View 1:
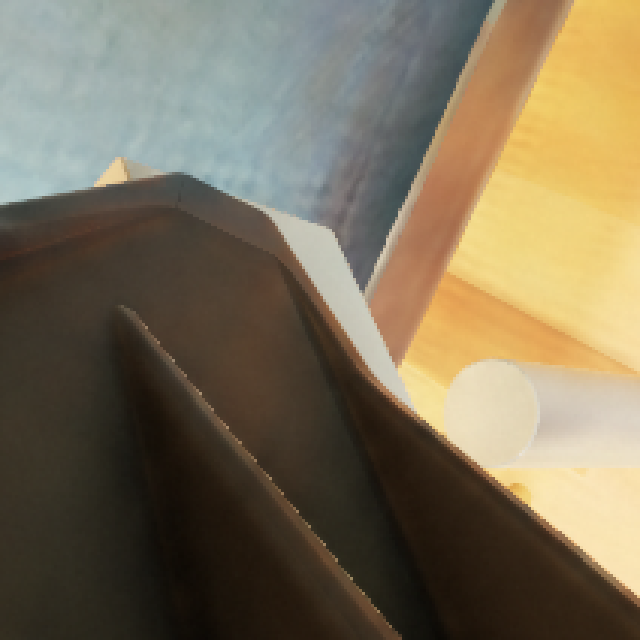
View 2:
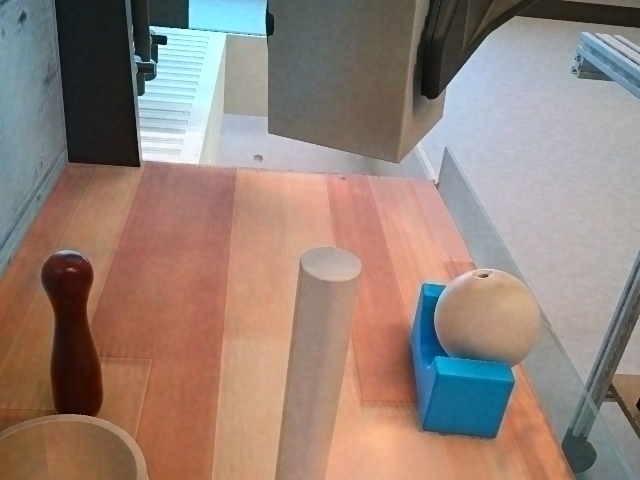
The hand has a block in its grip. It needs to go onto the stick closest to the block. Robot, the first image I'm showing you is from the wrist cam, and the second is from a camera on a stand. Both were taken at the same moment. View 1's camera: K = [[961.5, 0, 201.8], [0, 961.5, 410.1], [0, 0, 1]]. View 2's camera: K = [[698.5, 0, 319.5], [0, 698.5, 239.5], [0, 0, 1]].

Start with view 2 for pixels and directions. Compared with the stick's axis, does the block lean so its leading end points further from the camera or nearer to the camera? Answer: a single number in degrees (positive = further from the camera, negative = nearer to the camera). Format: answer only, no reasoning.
1

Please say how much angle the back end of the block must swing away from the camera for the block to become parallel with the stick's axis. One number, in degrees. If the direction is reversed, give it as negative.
1

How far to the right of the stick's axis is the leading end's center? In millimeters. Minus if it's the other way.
2

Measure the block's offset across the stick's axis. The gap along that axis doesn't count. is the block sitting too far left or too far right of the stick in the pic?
too far right

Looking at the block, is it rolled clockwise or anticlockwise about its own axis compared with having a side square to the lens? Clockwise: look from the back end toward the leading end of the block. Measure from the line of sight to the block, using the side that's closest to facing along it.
clockwise

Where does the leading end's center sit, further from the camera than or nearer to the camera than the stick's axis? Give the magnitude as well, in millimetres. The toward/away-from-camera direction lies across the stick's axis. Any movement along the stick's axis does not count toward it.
2 mm nearer

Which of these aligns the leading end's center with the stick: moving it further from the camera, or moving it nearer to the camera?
further

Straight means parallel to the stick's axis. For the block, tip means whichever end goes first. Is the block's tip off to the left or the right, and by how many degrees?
The right, 4°

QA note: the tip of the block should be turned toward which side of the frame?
Left

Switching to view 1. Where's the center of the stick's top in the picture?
(488, 413)

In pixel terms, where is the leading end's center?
(289, 400)

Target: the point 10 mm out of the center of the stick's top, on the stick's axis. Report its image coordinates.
(444, 410)

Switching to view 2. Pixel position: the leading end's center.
(358, 126)

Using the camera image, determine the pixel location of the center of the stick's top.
(331, 262)

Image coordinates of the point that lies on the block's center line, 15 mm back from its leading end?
(363, 54)

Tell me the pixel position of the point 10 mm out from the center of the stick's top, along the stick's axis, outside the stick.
(336, 225)

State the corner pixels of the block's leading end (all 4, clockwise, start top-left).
(266, 134), (324, 94), (442, 118), (399, 165)

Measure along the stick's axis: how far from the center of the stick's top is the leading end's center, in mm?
36 mm

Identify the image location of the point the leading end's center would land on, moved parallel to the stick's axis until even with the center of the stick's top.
(337, 268)

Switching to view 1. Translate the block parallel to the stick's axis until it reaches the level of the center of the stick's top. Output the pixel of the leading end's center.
(469, 411)

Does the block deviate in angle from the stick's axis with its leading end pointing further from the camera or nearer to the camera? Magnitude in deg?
1° further
